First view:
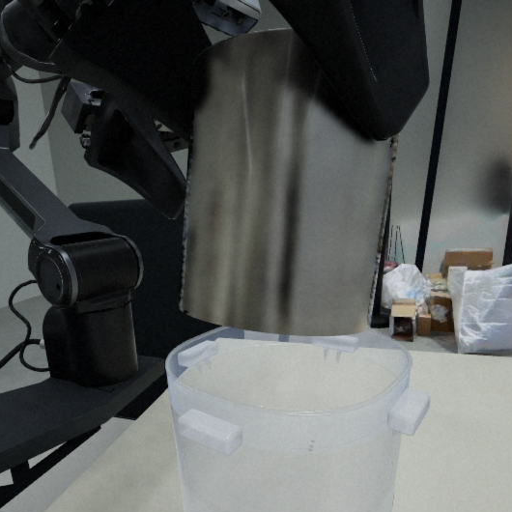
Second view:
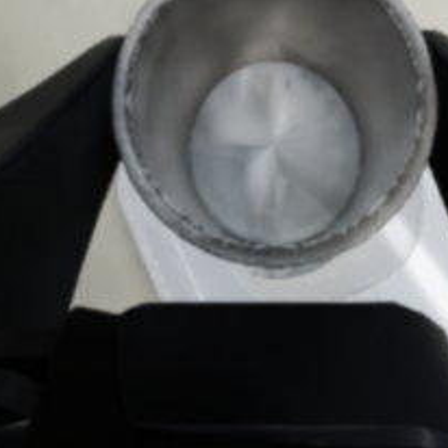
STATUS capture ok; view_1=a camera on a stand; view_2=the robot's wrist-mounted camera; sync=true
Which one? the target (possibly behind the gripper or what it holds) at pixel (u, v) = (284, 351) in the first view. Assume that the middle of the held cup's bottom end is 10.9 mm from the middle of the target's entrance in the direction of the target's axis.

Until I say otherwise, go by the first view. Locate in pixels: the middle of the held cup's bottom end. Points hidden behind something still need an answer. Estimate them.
(271, 311)
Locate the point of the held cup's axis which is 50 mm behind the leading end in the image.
(286, 171)
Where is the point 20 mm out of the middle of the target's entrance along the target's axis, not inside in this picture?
(283, 296)
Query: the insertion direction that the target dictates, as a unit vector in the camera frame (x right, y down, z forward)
[0.05, 0.96, 0.27]
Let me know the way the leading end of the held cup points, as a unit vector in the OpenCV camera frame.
[-0.08, 0.98, 0.19]
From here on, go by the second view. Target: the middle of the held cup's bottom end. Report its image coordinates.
(274, 153)
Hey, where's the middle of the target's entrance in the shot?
(310, 171)
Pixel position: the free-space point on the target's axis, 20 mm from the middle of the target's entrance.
(313, 169)
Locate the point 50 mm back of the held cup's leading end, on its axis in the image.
(274, 110)
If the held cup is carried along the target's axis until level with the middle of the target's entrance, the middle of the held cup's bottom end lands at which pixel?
(274, 155)
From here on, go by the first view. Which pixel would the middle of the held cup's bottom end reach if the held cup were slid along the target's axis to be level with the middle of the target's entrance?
(271, 339)
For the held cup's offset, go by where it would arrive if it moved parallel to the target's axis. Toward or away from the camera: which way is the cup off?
Away from the camera
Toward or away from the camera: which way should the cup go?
Toward the camera
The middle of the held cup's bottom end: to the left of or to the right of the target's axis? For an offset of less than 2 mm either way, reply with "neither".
left
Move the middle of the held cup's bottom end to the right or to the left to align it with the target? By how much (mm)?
right, 4.5 mm
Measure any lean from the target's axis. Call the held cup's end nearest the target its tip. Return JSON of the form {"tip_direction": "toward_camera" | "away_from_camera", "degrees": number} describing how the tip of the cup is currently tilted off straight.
{"tip_direction": "toward_camera", "degrees": 6}
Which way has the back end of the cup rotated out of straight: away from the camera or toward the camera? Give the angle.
Away from the camera, 6°
